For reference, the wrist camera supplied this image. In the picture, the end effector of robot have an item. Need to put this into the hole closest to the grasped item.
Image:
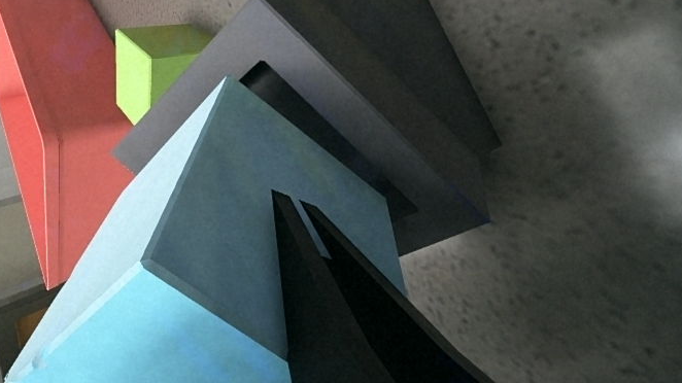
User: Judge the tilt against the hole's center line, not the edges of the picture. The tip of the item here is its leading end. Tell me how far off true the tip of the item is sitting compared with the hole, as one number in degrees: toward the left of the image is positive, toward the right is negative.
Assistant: 9°
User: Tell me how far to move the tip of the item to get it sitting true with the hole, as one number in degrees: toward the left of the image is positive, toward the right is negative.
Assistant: -9°
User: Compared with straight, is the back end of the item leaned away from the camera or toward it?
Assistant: Toward the camera
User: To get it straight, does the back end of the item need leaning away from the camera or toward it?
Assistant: Away from the camera
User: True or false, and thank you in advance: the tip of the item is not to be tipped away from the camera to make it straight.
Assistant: True
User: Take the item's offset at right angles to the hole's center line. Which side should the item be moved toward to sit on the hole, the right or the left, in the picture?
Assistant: right
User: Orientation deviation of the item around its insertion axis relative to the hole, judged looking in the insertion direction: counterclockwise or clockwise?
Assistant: counterclockwise
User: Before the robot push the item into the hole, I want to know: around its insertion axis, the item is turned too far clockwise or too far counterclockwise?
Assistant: Too far counterclockwise
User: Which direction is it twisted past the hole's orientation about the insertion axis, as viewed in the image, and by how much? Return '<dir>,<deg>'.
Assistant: counterclockwise,2
